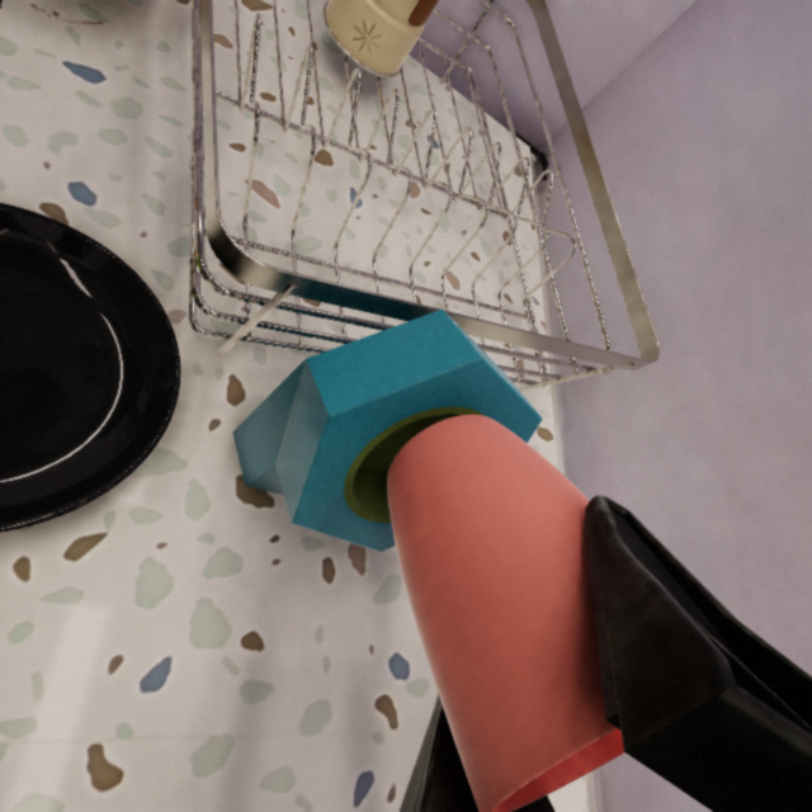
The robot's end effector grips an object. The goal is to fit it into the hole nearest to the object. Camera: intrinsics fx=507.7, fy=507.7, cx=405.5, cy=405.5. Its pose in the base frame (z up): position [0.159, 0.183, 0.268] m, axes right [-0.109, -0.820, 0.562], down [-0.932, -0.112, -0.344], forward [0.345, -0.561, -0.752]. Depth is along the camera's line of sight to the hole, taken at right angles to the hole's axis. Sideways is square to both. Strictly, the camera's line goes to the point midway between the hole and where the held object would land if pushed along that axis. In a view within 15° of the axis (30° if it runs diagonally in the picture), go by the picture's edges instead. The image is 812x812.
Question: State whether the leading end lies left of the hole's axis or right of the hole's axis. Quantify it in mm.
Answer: right, 10.1 mm

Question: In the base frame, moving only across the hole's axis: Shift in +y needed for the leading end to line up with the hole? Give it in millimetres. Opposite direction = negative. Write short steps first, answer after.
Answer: Move right ≈ -10.1 mm, along [0.37, -0.66, 0.65]
Move away from the camera ≈ 15.3 mm, along [-0.33, -0.75, -0.58]
y: -10.1 × -0.66 + 15.3 × -0.75 = -4.8 mm
Answer: -4.8

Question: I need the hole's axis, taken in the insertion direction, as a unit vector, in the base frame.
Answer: [0.87, 0.00, -0.49]

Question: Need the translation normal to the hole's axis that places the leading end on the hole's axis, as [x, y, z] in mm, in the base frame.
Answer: [-8.7, -4.8, -15.5]

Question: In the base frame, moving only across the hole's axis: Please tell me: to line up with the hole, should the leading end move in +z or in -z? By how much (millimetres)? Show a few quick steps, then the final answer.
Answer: Move right ≈ -10.1 mm, along [0.37, -0.66, 0.65]
Move away from the camera ≈ 15.3 mm, along [-0.33, -0.75, -0.58]
z: -10.1 × 0.65 + 15.3 × -0.58 = -15.4 mm
Answer: -z, 15.4 mm

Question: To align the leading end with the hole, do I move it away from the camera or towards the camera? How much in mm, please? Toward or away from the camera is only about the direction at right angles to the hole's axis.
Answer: away, 15.3 mm

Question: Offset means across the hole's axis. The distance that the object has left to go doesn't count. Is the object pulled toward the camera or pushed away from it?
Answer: pulled

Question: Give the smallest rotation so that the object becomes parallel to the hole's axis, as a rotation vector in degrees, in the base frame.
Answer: [0, 0, 0]

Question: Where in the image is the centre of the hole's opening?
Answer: [423, 469]

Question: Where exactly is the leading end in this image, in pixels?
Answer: [445, 460]

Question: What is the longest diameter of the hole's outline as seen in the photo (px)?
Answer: 148 px

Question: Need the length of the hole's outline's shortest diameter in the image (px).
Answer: 85 px

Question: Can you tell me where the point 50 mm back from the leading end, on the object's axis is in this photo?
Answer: [508, 566]

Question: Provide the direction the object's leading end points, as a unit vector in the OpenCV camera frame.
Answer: [-0.37, -0.65, 0.67]

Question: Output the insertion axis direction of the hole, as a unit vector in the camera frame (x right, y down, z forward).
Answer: [-0.37, -0.64, 0.67]

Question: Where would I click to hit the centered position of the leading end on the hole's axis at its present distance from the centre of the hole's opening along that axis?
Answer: [434, 490]

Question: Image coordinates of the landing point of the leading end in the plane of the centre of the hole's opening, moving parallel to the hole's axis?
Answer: [433, 439]

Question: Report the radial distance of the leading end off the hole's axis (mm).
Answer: 18.4 mm
